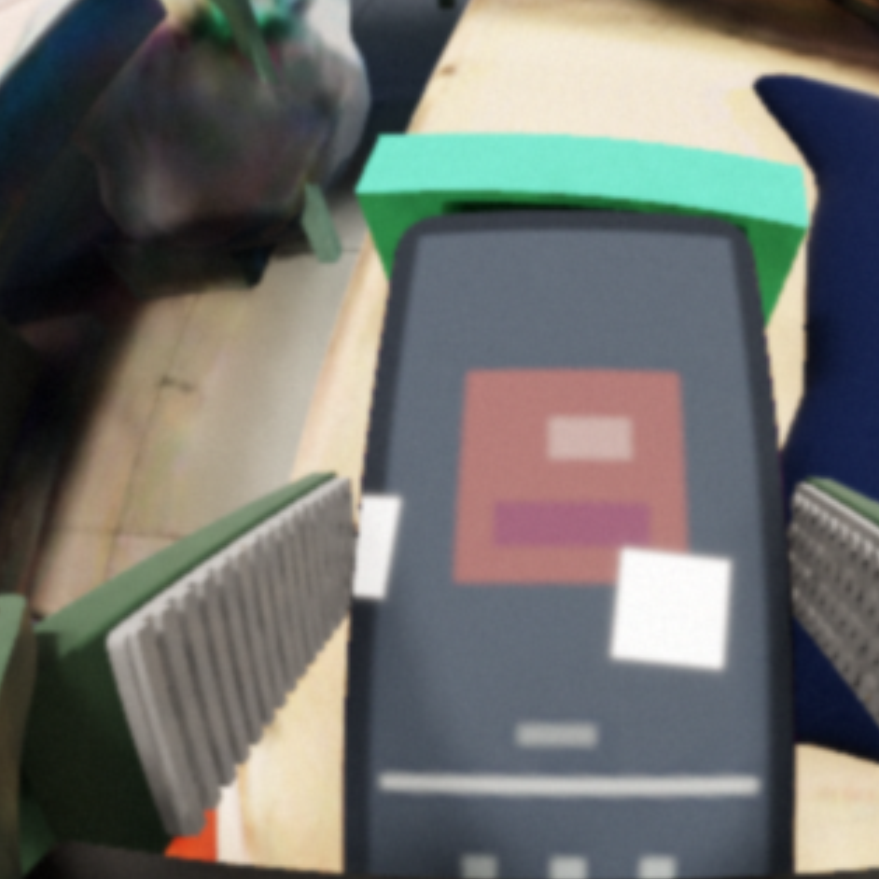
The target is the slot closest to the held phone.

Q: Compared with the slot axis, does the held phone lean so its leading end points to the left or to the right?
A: left
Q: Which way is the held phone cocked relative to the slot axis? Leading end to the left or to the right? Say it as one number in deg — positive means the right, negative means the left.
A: -6.0
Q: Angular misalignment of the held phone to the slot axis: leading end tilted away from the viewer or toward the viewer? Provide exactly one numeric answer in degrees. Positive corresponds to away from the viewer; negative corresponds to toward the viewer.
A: -0.3
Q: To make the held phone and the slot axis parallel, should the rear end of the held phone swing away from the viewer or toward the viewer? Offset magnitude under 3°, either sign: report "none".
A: none
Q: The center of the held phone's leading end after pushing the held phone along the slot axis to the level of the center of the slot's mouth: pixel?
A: x=586, y=153
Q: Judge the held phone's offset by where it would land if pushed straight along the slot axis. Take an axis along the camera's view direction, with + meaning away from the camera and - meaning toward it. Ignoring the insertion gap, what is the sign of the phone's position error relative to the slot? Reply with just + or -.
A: -
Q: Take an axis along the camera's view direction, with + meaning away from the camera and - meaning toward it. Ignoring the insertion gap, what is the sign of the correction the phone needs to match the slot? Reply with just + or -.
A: +
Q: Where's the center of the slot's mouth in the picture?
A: x=593, y=225
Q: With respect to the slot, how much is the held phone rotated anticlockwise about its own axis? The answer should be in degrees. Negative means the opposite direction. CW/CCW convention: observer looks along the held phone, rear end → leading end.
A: -0.1
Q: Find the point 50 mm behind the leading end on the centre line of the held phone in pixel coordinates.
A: x=572, y=411
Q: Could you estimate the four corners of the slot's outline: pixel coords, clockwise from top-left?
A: x=439, y=201, x=750, y=227, x=740, y=261, x=447, y=235
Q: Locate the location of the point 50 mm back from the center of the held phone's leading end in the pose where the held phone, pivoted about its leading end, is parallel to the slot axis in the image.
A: x=544, y=408
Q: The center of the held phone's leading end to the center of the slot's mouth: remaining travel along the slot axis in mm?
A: 24.2 mm
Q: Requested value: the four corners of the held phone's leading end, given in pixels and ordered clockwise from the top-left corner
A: x=417, y=212, x=732, y=215, x=725, y=238, x=424, y=236
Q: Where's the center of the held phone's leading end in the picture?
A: x=574, y=218
